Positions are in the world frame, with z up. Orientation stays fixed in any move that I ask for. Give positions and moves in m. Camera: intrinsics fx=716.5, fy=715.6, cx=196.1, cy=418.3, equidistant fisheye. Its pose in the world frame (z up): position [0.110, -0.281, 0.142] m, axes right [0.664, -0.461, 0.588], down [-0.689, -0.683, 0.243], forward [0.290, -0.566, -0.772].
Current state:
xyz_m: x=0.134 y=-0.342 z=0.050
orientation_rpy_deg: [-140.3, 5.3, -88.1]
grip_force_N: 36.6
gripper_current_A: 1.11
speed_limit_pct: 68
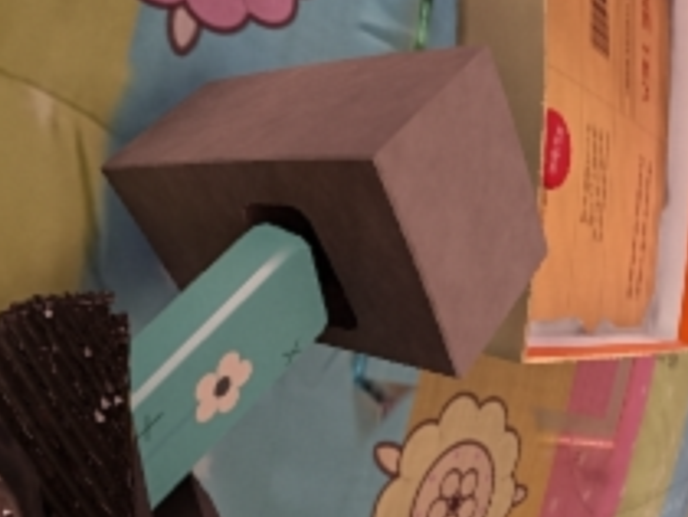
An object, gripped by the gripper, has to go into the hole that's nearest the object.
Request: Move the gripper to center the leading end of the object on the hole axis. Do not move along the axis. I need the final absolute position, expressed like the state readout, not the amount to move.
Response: x=0.134 y=-0.342 z=0.050
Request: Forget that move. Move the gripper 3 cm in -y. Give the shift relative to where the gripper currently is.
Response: x=0.000 y=-0.030 z=0.000
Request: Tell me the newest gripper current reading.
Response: 1.11 A
